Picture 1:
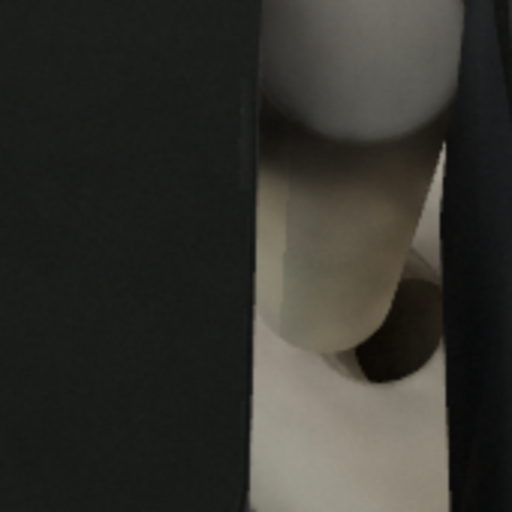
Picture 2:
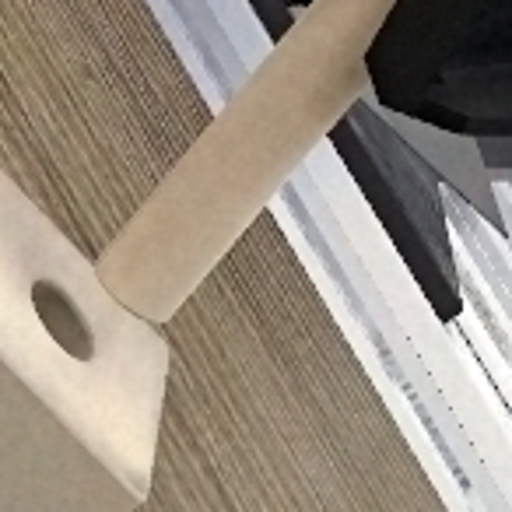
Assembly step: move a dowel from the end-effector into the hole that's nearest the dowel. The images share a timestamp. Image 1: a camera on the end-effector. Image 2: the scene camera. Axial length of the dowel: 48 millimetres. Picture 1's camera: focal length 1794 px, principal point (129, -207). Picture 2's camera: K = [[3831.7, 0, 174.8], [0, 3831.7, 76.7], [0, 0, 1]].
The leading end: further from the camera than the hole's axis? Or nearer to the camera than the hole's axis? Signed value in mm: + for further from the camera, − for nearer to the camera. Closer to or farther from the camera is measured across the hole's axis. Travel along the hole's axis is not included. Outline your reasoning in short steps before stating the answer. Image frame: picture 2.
Leading end at (129, 293), hole at (65, 318)
Gap along the axis ≈ 8.1 mm
Pushed straight in, it lands at (69, 336)
Its miss has a component of 6.8 px nearer to the camera
Scale that way ≈ 4.11 px/mm
Offset = 6.8 / 4.11 = 1.7 mm
Answer: -1.7
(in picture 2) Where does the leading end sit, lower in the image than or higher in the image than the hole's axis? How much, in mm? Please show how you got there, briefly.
Leading end at (129, 293), hole at (65, 318)
Gap along the axis ≈ 8.1 mm
Pushed straight in, it lands at (69, 336)
Its miss has a component of 16.6 px toward the bottom of the picture
Scale that way ≈ 9.97 px/mm
Offset = 16.6 / 9.97 = 1.7 mm
Answer: 1.7 mm lower
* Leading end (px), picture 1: (321, 280)
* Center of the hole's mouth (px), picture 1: (375, 310)
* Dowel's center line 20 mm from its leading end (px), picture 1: (332, 202)
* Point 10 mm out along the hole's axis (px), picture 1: (350, 290)
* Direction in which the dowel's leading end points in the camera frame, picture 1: [0.06, 0.46, 0.89]
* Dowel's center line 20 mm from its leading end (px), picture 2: (252, 147)
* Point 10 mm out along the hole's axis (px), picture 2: (139, 265)
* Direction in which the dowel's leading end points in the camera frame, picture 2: [-0.61, 0.73, 0.32]
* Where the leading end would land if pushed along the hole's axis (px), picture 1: (343, 297)
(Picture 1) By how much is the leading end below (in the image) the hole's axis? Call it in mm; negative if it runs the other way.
-0.9
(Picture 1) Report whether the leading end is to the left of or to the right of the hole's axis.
Left
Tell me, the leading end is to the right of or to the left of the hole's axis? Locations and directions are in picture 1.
Left
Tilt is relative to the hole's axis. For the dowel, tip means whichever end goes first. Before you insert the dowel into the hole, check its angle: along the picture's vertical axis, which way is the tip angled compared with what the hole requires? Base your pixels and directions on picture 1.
Down
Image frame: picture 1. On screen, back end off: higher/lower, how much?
Higher, 4°
